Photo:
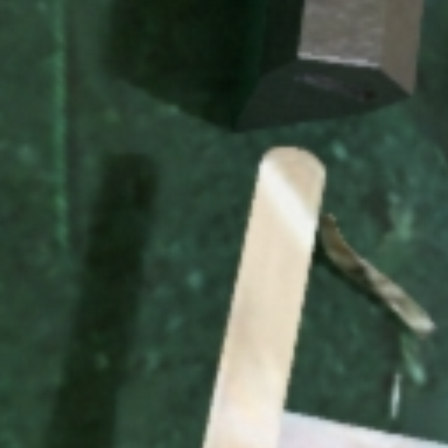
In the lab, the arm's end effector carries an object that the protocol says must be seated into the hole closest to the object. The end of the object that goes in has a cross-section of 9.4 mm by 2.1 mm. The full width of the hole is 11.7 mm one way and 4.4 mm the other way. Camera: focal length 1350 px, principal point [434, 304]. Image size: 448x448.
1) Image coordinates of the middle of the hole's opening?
[336, 86]

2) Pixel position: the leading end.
[296, 150]

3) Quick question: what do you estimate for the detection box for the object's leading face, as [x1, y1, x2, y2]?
[268, 141, 324, 159]

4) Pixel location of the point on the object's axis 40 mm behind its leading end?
[236, 437]

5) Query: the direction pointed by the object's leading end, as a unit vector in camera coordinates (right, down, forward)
[0.17, -0.95, 0.26]

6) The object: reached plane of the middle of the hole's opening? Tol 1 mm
no

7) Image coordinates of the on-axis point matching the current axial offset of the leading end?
[328, 158]

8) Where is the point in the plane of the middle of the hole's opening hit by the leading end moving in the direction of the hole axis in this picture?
[305, 78]

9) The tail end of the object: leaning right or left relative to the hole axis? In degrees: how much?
left, 4.7 degrees

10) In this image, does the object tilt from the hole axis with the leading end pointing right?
yes

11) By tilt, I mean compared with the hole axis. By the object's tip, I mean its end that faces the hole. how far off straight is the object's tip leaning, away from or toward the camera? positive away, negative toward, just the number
+3.5°

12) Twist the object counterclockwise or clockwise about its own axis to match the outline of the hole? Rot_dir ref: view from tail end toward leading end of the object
clockwise

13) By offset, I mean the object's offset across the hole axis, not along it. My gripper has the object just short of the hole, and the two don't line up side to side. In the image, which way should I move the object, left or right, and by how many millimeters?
Right, 4.4 mm

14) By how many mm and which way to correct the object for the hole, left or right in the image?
4.4 mm right

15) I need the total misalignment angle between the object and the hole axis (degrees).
5.8 degrees
